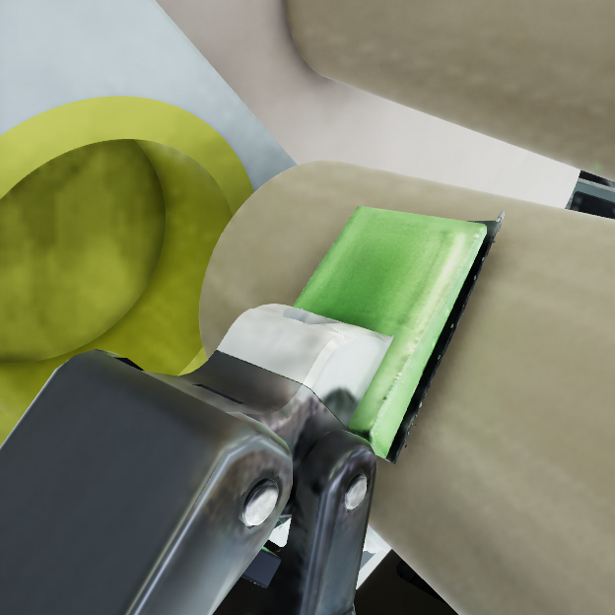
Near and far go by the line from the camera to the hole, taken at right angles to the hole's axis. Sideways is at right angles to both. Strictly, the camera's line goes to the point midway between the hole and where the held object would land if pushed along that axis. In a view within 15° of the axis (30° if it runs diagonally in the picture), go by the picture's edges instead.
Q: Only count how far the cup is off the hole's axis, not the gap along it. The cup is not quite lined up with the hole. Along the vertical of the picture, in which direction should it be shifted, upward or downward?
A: Downward
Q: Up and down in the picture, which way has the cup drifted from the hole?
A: Up
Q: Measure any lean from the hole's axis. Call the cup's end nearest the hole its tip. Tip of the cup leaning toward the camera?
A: No
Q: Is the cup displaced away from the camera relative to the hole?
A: Yes
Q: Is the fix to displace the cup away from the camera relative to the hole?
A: No
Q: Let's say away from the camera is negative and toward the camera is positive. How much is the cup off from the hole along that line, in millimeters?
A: -33.8 mm
